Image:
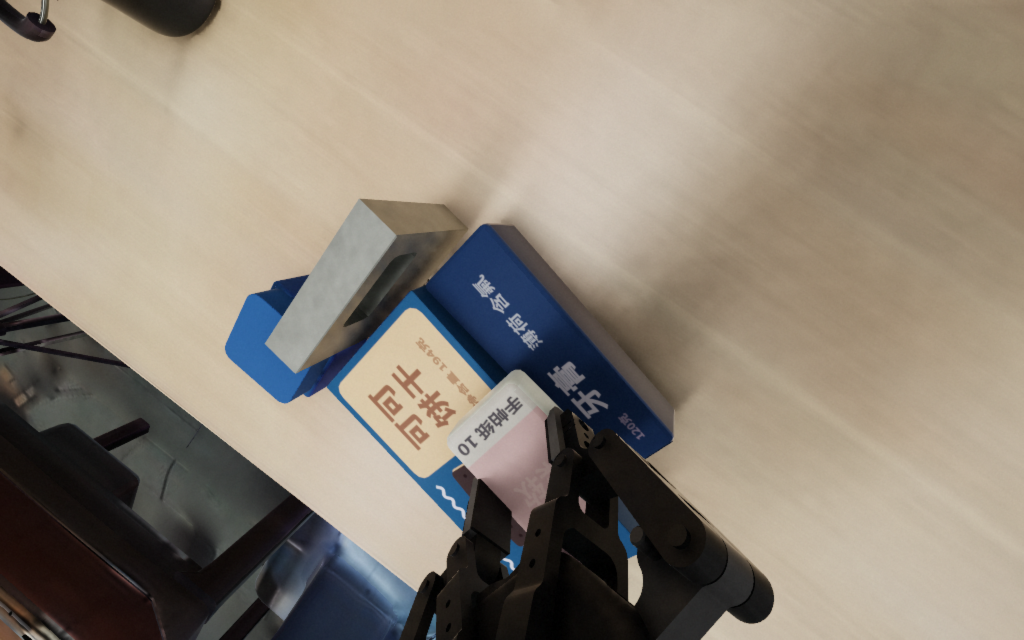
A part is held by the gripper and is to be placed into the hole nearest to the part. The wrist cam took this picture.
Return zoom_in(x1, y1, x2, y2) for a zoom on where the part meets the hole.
zoom_in(200, 150, 640, 590)
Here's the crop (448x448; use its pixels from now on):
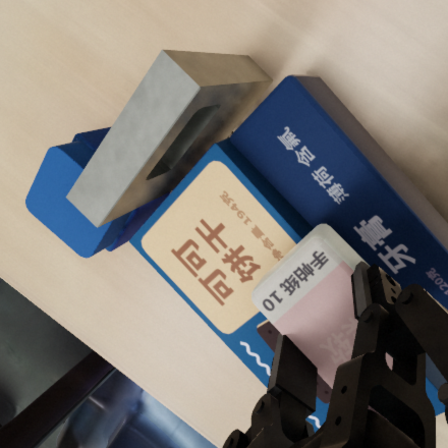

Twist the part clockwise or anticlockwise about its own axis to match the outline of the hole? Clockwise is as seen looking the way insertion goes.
anticlockwise

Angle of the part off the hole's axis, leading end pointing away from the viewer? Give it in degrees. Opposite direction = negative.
-0.5

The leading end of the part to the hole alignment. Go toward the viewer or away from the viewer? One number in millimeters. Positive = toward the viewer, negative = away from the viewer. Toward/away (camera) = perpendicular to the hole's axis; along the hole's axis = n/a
-8.1

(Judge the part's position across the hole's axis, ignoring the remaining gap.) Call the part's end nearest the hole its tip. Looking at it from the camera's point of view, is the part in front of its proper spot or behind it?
front

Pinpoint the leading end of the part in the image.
[285, 257]

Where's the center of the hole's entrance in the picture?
[183, 142]

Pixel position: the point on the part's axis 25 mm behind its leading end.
[319, 291]

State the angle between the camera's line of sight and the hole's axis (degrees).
73.4°

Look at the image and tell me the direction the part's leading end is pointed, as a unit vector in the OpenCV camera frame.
[-0.70, -0.71, -0.01]

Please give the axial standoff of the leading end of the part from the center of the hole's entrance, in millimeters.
81.1 mm

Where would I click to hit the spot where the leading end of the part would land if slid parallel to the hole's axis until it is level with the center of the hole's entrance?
[172, 146]

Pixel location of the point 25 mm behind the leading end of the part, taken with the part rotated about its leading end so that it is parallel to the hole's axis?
[320, 291]

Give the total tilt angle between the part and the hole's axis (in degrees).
1.0°
